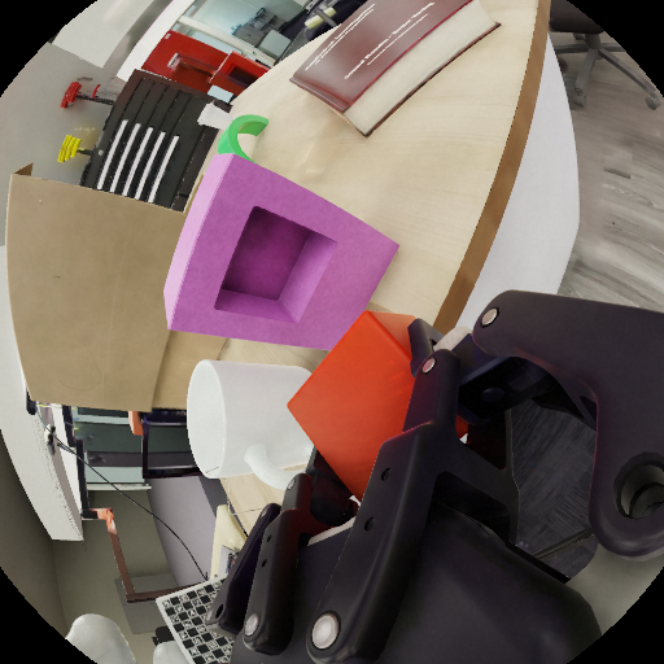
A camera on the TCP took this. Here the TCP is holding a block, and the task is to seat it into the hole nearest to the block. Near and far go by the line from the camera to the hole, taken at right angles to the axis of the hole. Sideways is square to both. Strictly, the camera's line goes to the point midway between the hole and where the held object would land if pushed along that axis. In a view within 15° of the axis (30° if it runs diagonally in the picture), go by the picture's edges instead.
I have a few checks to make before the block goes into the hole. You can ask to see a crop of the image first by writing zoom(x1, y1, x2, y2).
zoom(100, 110, 460, 470)
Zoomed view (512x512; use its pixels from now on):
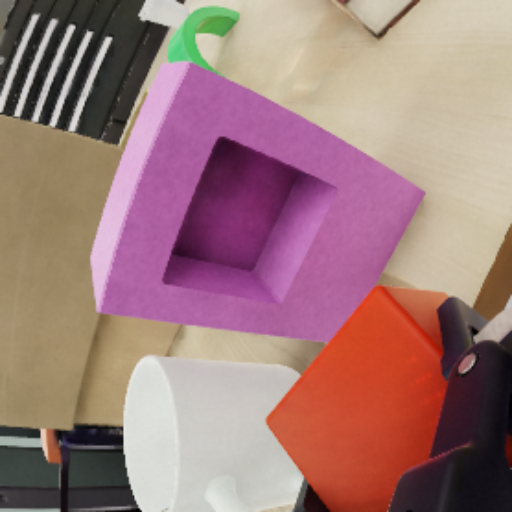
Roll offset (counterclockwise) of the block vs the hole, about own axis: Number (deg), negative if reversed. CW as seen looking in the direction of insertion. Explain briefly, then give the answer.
Across its leading end, its midline runs from [313, 402] to [415, 285]
Matched to the hole, that would run from [314, 401] to [415, 285]
So it's rolled about 1° clockwise
=> -1
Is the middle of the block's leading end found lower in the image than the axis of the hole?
Yes
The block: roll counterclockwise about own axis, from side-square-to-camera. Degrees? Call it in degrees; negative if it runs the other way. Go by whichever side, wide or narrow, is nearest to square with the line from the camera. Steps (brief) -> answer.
Across its leading end, its midline runs from [313, 402] to [415, 285]
Square to the camera, that would run from [297, 403] to [423, 293]
So it's rolled about 25° counterclockwise
=> 25
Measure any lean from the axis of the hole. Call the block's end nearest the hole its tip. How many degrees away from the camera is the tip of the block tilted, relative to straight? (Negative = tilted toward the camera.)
-18°
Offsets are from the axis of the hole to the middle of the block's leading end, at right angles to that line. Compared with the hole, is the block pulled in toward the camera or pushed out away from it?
Pushed out
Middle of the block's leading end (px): [360, 349]
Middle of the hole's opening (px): [253, 231]
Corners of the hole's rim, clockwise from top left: [219, 134], [339, 188], [280, 305], [159, 283]
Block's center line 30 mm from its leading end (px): [426, 424]
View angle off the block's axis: 73 degrees
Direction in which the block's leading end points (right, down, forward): [-0.60, -0.70, 0.39]
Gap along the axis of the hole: 55.1 mm
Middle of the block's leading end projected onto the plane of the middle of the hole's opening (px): [279, 267]
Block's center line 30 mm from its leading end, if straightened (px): [426, 414]
